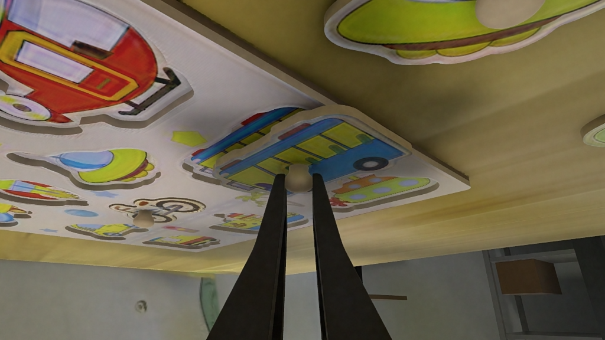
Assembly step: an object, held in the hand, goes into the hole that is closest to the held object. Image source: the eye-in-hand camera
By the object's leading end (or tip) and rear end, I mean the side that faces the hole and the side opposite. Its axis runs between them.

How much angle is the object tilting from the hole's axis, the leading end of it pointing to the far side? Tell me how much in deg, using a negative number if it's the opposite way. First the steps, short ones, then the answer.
If it were straight, the object would be seen about 66° from end-on
It's seen about 66° from end-on
Its rear end leans 66 - 66 = 0°
Final answer: 0

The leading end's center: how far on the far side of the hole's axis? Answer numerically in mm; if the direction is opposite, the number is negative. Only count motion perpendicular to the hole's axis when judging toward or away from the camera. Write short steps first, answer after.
Leading end at (300, 161), hole at (266, 161)
Gap along the axis ≈ 2.4 mm
Pushed straight in, it lands at (300, 156)
Its miss has a component of 6.0 px to the near side
Scale that way ≈ 1.0 px/mm
Offset = 6.0 / 1.0 = 6.0 mm
Final answer: -6.0

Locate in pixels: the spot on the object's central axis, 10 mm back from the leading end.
(300, 184)

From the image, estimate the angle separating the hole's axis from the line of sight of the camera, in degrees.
66°

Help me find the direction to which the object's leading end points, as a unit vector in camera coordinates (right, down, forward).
[0.00, -0.92, 0.39]

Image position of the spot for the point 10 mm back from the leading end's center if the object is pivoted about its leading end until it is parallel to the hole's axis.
(300, 184)

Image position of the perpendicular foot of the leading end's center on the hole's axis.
(266, 166)
